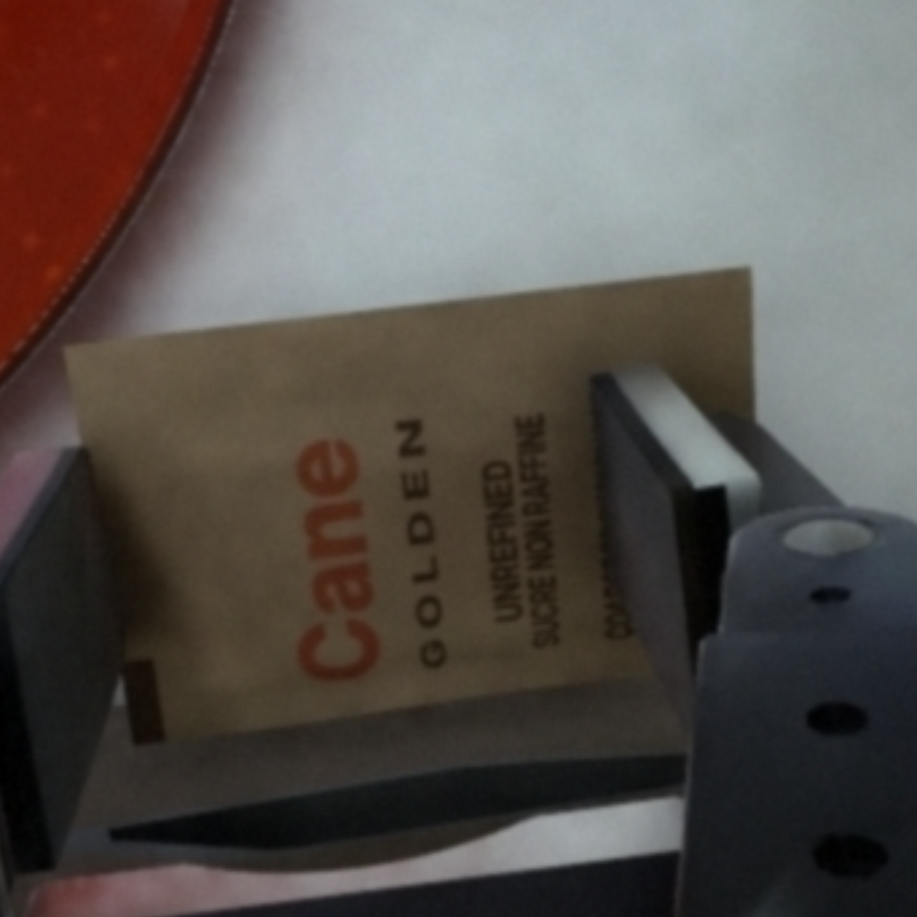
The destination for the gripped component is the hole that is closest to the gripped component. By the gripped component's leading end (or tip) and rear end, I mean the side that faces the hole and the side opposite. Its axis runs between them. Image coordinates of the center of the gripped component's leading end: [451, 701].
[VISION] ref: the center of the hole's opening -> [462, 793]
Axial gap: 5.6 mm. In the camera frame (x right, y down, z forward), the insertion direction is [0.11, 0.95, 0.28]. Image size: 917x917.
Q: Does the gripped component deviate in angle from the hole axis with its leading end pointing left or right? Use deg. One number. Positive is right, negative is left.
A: 0
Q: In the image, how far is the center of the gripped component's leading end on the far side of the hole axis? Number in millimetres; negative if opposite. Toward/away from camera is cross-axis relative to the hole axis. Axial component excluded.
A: 6.7
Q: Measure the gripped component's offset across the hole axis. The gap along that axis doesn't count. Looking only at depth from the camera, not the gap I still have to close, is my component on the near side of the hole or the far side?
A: It's on the far side.
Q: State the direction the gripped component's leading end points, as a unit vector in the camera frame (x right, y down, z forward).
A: [0.10, 0.96, 0.27]
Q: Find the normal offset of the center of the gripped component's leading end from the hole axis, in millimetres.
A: 6.7 mm
